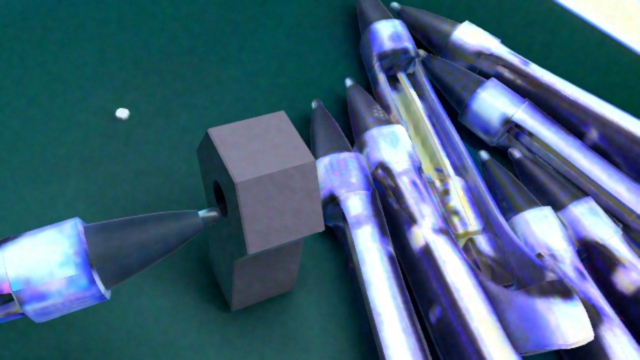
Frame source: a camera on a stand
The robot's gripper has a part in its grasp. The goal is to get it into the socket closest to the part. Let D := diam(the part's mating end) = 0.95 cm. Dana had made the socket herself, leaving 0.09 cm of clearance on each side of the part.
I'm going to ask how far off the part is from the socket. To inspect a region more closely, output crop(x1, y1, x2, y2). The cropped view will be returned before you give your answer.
crop(90, 110, 290, 310)
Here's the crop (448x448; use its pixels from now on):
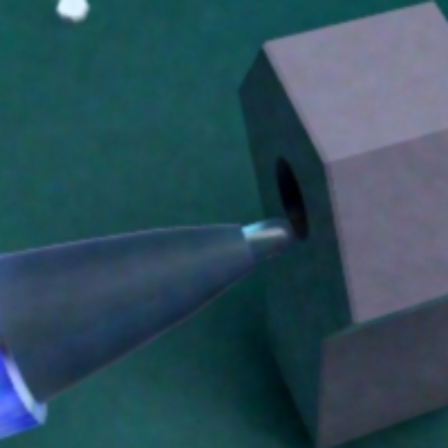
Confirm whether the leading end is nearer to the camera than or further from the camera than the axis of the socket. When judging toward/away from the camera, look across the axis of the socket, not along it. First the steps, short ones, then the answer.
Leading end at [292, 229], socket at [291, 199]
Gap along the axis ≈ 2.6 mm
Pushed straight in, it lands at [312, 223]
Its miss has a component of 13.2 px nearer to the camera
Scale that way ≈ 1.93 px/mm
Offset = 13.2 / 1.93 = 6.8 mm
Answer: nearer
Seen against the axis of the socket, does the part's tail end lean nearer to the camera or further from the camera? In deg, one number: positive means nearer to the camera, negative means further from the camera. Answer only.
-8
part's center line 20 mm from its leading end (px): [127, 294]
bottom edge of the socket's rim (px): [304, 243]
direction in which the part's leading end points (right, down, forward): [0.90, -0.36, 0.24]
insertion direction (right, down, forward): [0.89, -0.26, 0.38]
